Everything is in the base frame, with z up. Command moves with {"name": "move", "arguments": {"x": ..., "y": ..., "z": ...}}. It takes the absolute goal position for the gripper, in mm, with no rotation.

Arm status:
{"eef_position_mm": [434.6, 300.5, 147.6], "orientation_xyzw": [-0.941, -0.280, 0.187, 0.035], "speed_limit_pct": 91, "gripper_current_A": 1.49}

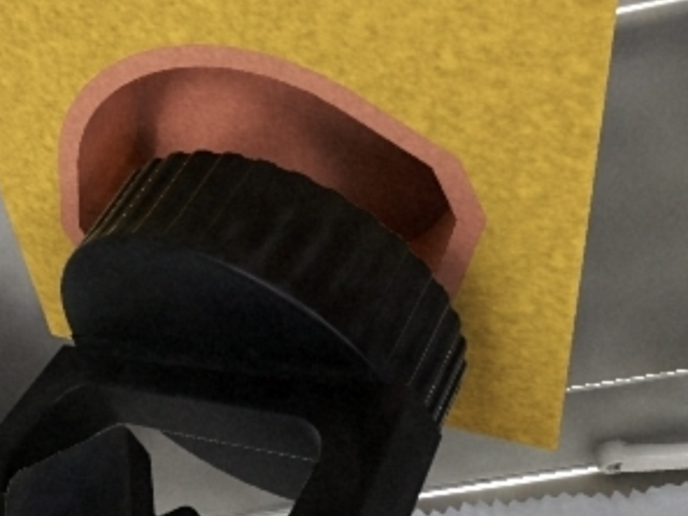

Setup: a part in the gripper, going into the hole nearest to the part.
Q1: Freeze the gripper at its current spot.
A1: {"name": "move", "arguments": {"x": 434.6, "y": 300.5, "z": 147.6}}
